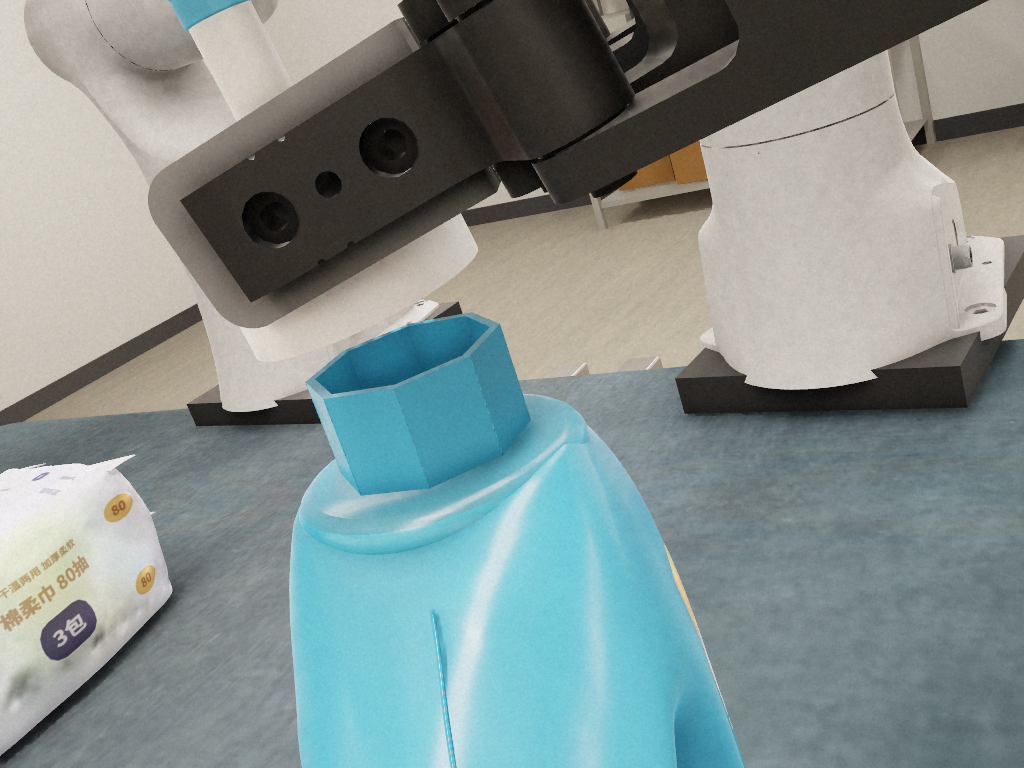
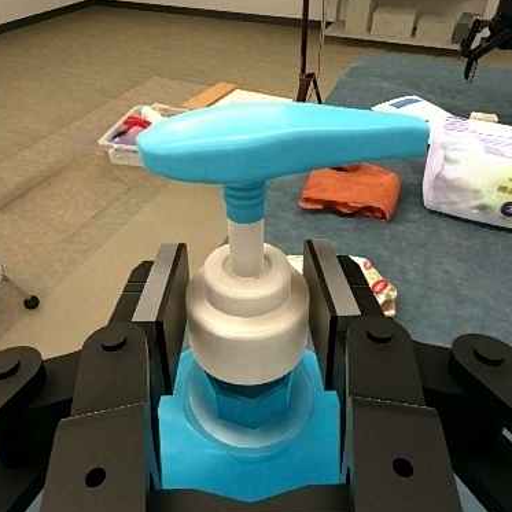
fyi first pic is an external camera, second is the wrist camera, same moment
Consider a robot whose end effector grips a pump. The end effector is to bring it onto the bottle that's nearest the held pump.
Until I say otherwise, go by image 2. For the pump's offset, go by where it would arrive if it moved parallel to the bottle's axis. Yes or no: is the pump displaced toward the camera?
No

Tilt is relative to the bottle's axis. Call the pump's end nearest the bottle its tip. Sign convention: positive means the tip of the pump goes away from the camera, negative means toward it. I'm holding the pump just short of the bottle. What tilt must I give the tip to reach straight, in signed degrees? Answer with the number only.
7
